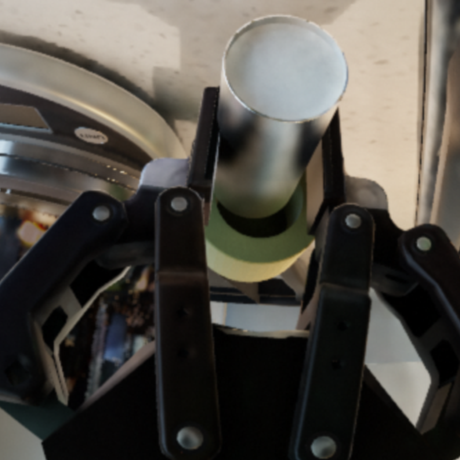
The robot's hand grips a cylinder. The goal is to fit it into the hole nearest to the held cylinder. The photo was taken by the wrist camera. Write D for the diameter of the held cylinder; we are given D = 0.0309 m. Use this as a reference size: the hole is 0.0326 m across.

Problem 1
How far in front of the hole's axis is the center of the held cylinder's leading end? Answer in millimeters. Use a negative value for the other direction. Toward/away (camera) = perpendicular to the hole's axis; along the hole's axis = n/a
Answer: -5
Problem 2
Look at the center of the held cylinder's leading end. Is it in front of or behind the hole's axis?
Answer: Behind
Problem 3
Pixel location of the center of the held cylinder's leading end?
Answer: (252, 178)
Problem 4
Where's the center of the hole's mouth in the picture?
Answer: (259, 195)
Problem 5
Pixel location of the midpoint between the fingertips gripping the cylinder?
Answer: (267, 113)
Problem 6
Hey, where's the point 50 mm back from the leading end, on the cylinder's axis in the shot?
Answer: (270, 119)
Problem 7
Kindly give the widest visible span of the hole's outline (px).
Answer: 88 px
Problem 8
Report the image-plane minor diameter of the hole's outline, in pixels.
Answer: 82 px
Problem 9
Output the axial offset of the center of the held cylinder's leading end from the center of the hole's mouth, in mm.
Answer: 2 mm
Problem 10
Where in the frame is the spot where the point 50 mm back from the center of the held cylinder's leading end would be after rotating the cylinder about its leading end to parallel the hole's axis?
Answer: (271, 120)
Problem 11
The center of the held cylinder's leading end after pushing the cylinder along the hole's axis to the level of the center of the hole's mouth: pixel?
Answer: (252, 180)
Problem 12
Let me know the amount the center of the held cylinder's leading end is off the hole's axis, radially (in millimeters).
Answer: 7 mm
